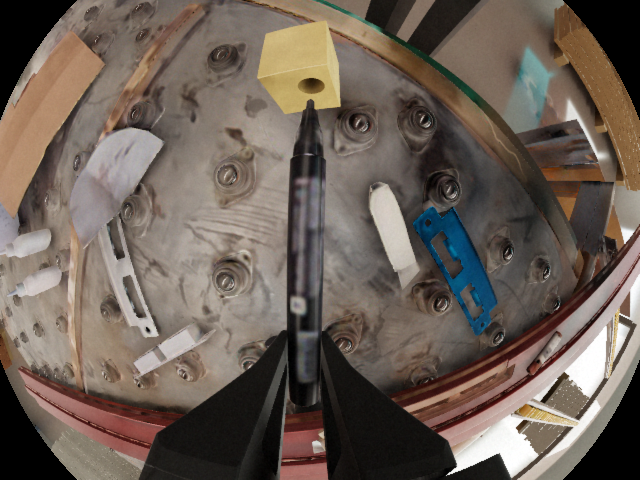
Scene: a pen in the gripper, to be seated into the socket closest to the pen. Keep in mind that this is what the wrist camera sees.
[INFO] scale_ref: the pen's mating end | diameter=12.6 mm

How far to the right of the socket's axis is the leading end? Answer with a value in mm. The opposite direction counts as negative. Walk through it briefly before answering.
Leading end at (310, 99), socket at (311, 86)
Gap along the axis ≈ 14.2 mm
Pushed straight in, it lands at (311, 77)
Its miss has a component of 0.3 px to the left
Scale that way ≈ 2.04 px/mm
Offset = 0.3 / 2.04 = 0.1 mm
Answer: -0.1
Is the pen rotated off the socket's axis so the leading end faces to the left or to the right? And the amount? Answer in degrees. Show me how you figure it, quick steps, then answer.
Leading end at (310, 99)
50 mm back along its center line: (306, 206)
If it were straight, that would be at (308, 205)
The difference has a component of 2.3 px to the left
At about 2.51 px/mm, that's 2.3 / 2.51 = 0.9 mm
Its back end leans asin(0.9 / 50) = 1° that way, so its leading end points to the right
Answer: 1° right
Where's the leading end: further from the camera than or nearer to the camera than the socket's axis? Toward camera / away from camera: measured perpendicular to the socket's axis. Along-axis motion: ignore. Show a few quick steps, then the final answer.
Leading end at (310, 99), socket at (311, 86)
Gap along the axis ≈ 14.2 mm
Pushed straight in, it lands at (311, 77)
Its miss has a component of 8.9 px nearer to the camera
Scale that way ≈ 1.22 px/mm
Offset = 8.9 / 1.22 = 7.3 mm
Answer: Nearer
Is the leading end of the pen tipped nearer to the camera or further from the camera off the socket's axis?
Nearer
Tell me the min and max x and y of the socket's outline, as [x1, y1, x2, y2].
[297, 78, 324, 93]
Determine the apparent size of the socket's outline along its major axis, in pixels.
27
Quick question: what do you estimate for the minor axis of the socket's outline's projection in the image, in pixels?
16
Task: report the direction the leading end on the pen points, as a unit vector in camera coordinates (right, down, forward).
[0.02, -1.00, -0.02]
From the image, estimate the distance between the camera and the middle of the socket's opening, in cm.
12.7 cm
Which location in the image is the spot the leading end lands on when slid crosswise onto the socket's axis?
(310, 108)
